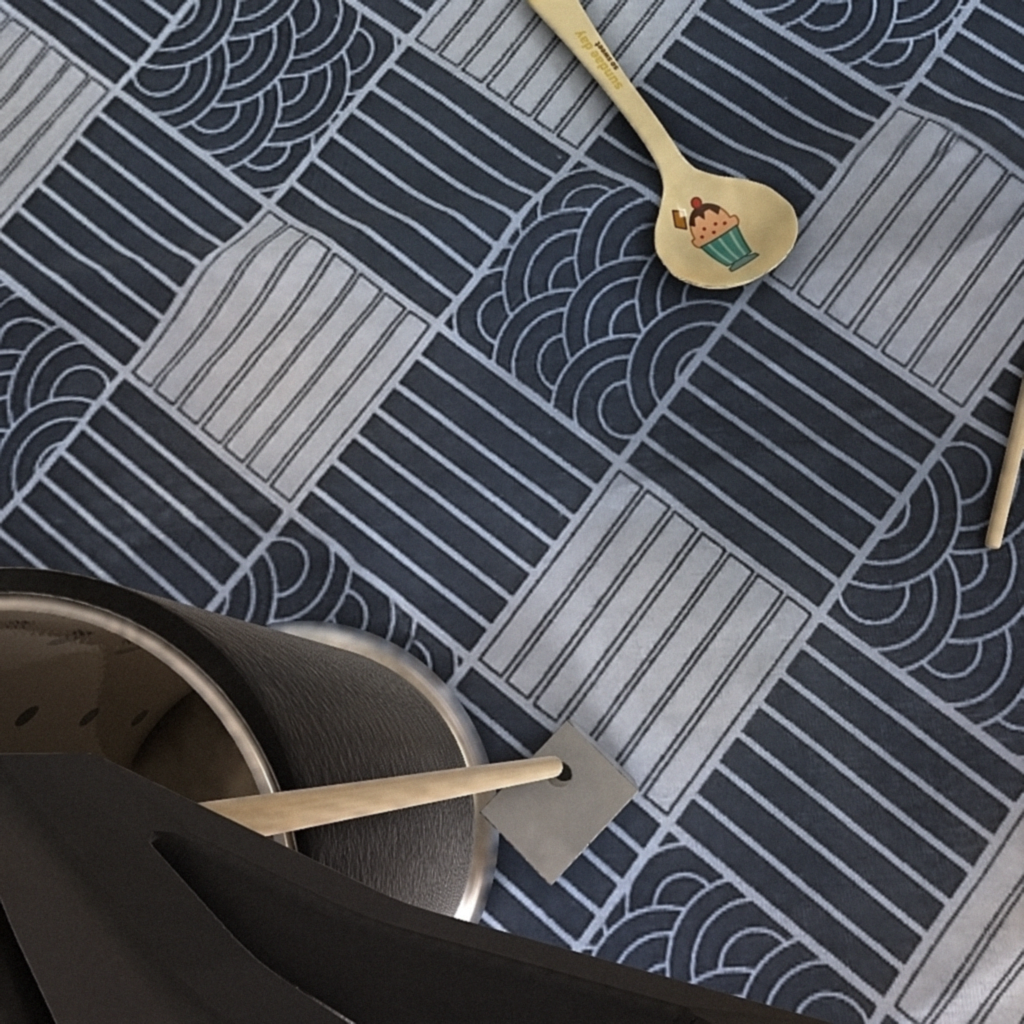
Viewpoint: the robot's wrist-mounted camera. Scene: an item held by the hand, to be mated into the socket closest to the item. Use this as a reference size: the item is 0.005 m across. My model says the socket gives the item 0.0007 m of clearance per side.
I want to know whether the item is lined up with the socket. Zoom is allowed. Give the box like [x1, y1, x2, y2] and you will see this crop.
[500, 720, 600, 820]
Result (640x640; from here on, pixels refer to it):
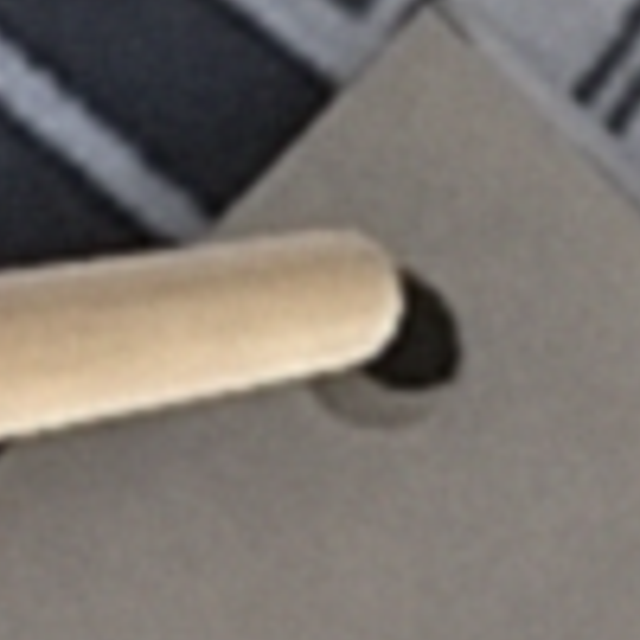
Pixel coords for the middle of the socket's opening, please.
(379, 348)
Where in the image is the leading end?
(341, 297)
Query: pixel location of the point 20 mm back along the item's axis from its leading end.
(193, 322)
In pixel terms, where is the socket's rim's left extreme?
(297, 347)
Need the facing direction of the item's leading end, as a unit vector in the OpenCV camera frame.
[0.29, 0.19, 0.94]
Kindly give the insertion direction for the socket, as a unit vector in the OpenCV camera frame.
[0.09, 0.20, 0.98]
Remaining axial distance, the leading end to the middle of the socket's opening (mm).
Unclear when looking along the axis: about 5 to 33 mm. A look from the side would help.
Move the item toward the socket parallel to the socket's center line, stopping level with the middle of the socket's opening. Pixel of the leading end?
(362, 281)
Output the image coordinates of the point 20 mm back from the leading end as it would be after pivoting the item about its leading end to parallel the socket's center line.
(309, 322)
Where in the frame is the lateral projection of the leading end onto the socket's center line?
(359, 368)
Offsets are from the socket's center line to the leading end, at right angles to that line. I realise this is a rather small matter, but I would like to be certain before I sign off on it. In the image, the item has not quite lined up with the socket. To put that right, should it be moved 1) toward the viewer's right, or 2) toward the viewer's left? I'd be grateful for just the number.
1
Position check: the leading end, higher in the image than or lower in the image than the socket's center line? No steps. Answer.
Higher
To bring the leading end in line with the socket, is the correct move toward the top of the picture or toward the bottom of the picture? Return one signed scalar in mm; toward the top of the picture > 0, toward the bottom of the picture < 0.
-2.5
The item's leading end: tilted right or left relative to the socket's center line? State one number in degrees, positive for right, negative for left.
12
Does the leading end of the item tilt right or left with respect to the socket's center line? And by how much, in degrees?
12 degrees right
